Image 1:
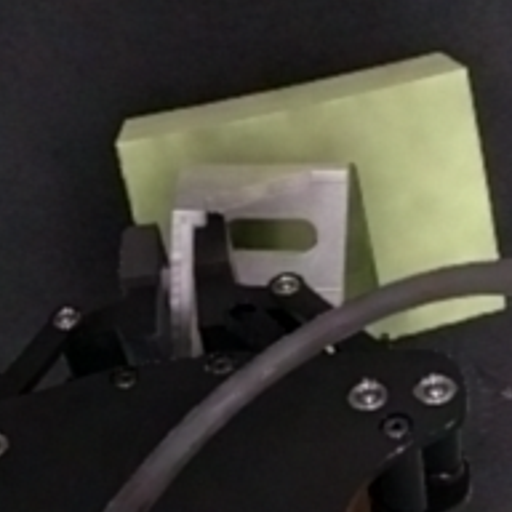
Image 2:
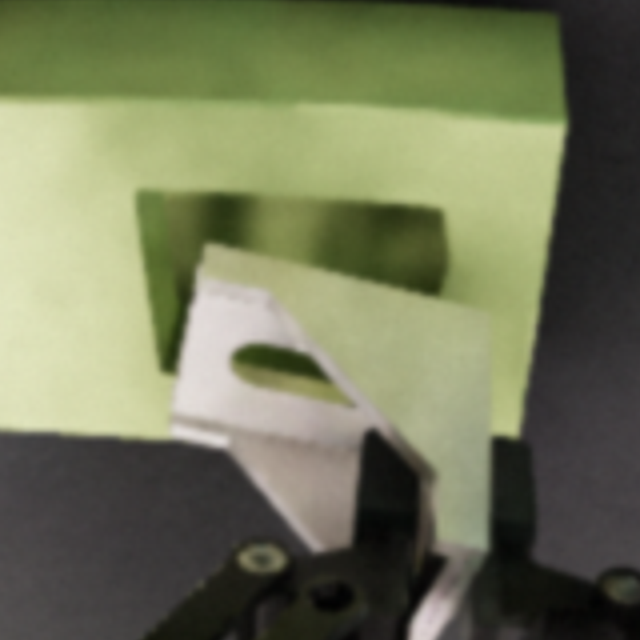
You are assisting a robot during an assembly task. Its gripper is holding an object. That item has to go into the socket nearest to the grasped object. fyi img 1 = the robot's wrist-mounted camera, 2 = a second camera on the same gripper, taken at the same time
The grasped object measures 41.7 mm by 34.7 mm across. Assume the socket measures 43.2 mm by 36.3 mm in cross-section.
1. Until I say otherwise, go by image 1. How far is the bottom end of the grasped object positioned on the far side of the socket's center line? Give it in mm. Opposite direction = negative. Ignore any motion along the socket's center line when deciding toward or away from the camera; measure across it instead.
-7.2

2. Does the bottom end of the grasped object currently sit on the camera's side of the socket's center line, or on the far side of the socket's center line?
Camera's side

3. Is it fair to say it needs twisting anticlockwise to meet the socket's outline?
Yes

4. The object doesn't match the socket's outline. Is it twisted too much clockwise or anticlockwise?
clockwise

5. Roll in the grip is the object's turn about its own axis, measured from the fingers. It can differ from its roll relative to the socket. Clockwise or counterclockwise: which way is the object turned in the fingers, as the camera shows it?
clockwise
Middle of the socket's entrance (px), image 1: (283, 248)
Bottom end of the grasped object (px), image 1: (259, 228)
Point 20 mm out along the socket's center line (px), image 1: (289, 279)
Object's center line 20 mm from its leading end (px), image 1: (263, 257)
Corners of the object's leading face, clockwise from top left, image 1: (184, 211), (334, 213), (333, 243), (184, 241)
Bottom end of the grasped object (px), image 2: (328, 347)
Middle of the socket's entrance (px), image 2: (297, 295)
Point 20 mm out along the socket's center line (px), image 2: (281, 402)
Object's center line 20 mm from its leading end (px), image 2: (314, 457)
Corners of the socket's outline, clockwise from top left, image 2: (132, 189), (460, 204), (444, 391), (160, 374)
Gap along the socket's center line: 2.5 mm
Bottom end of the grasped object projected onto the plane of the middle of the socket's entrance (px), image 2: (330, 334)
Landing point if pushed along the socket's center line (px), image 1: (258, 224)
